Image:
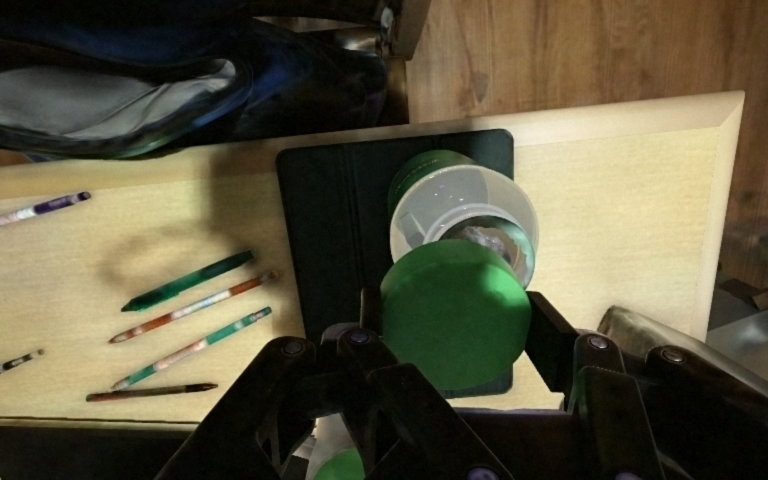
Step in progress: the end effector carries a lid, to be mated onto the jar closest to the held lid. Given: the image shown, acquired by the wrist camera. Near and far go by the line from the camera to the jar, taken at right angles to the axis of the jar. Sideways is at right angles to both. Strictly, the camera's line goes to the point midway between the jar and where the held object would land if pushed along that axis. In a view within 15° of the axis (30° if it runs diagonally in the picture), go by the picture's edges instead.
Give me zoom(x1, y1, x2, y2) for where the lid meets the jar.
zoom(280, 120, 570, 410)
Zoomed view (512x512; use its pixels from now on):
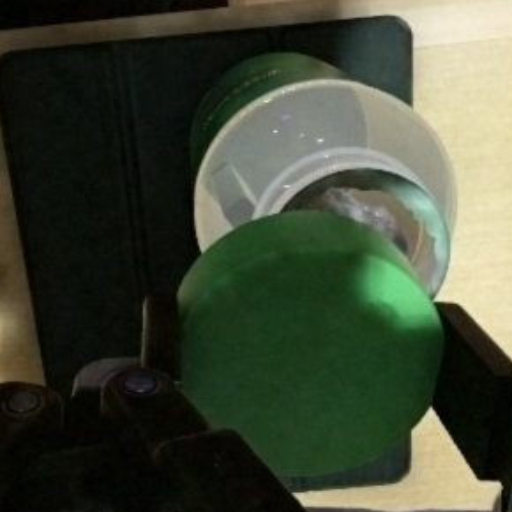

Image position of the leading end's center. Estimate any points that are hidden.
(296, 326)

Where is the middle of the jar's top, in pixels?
(357, 260)

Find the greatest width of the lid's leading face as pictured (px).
253 px

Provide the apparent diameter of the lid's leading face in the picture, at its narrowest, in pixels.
216 px

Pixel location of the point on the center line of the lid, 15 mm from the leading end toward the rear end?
(307, 361)

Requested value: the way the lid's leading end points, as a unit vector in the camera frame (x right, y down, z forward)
[-0.01, -0.38, 0.93]

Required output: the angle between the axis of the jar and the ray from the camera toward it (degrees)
26 deg

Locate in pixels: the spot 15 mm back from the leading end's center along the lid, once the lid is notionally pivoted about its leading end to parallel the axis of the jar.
(308, 357)

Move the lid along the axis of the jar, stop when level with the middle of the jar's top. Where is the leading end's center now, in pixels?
(286, 297)

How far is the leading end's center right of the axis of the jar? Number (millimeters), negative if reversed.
-21

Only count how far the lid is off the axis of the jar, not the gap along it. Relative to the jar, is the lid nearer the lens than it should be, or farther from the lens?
Farther

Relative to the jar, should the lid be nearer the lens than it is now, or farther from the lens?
Nearer

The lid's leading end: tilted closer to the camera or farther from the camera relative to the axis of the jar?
closer

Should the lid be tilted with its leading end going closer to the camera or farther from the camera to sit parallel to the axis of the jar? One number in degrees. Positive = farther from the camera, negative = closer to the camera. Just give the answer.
4

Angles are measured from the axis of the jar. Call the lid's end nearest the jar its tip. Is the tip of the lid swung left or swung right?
It's swung right.

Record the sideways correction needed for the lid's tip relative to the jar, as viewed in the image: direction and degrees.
Left, 2°

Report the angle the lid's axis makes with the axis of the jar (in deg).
5 deg
